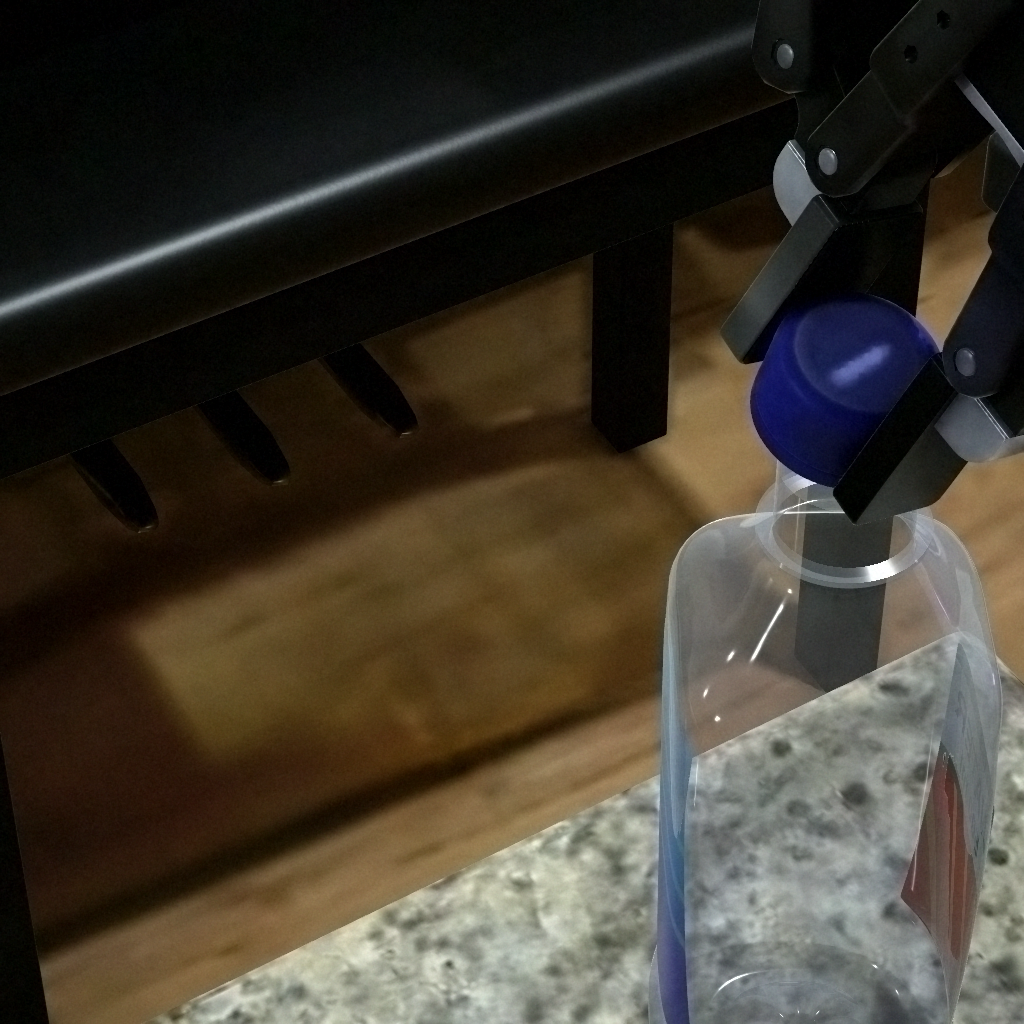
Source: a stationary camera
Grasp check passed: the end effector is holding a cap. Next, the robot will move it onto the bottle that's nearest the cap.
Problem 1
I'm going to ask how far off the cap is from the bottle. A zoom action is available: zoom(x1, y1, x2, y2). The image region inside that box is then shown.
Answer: zoom(664, 220, 1024, 580)
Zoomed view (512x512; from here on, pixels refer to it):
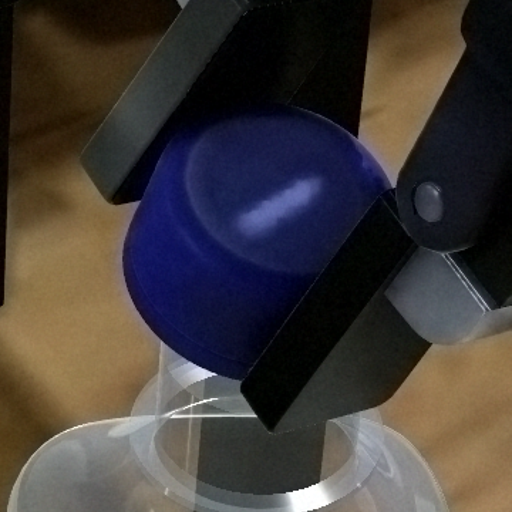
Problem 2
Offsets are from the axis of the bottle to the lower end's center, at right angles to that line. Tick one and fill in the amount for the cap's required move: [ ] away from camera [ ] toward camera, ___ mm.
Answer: Away from camera, 2 mm
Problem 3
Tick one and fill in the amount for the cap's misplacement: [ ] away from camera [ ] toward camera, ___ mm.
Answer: Toward camera, 2 mm
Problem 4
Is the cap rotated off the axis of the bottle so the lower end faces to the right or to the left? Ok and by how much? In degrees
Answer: Left, 12 deg
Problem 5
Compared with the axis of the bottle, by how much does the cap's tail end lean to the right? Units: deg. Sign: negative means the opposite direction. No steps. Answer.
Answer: 12
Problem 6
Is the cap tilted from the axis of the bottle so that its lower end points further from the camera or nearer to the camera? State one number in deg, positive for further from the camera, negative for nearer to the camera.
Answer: 10
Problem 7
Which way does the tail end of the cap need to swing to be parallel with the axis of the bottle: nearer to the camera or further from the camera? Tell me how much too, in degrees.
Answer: Further, 10 deg
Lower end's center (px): [245, 279]
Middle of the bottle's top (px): [264, 344]
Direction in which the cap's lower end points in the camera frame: [-0.18, 0.54, 0.82]
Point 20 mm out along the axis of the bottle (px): [275, 225]
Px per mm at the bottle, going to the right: 8.1
